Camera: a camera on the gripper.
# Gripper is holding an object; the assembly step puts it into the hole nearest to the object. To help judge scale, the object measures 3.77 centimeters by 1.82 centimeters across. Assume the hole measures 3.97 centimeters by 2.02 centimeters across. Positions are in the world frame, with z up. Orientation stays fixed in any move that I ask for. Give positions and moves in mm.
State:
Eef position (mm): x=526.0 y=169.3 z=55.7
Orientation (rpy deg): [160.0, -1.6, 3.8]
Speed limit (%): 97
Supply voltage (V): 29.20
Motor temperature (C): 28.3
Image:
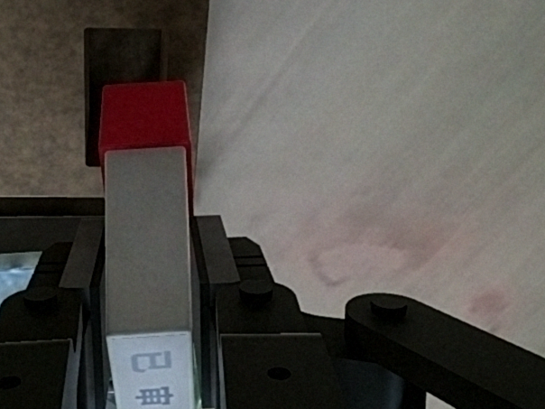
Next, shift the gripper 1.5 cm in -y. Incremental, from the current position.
x=0.0 y=-15.0 z=0.0

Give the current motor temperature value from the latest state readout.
28.3 C
